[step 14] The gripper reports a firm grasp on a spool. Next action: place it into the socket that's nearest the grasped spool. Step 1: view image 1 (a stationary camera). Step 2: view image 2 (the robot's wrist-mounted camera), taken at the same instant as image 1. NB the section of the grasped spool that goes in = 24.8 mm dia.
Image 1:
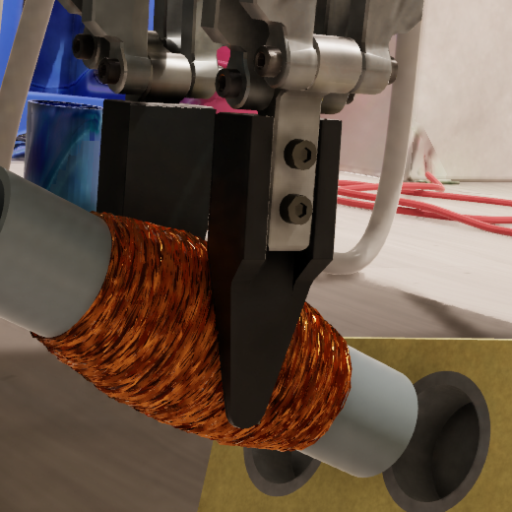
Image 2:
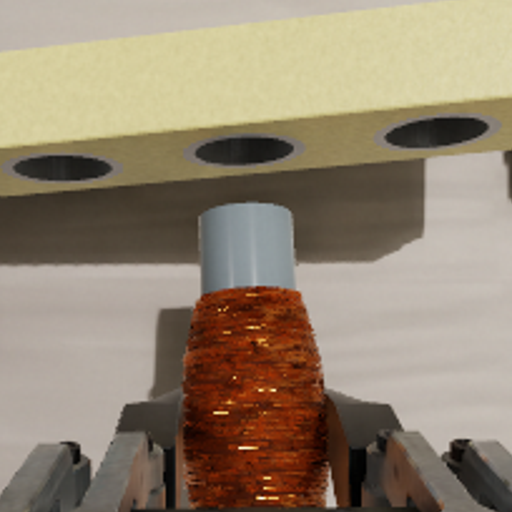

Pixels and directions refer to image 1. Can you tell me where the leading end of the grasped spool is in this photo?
[375, 423]
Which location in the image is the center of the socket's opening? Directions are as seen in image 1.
[434, 442]
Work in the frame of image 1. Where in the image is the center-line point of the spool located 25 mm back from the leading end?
[294, 384]
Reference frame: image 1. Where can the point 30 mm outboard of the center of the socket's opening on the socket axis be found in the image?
[338, 410]
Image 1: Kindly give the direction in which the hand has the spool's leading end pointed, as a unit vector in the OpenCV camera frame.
[0.72, 0.40, 0.57]
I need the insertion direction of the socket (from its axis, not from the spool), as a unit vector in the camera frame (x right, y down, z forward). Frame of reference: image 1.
[0.74, 0.31, 0.59]
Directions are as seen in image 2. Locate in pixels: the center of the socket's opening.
[244, 151]
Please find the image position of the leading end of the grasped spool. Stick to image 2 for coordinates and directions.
[245, 217]
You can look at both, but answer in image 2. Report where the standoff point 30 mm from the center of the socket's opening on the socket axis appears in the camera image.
[249, 260]
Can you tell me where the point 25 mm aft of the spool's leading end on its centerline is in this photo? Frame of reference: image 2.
[249, 309]
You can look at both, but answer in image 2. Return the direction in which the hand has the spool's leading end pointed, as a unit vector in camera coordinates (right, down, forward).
[-0.05, -0.94, 0.33]
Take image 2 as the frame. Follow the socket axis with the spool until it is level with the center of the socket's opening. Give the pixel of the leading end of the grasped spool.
[242, 151]
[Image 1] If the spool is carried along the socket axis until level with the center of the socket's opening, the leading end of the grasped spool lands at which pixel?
[432, 442]
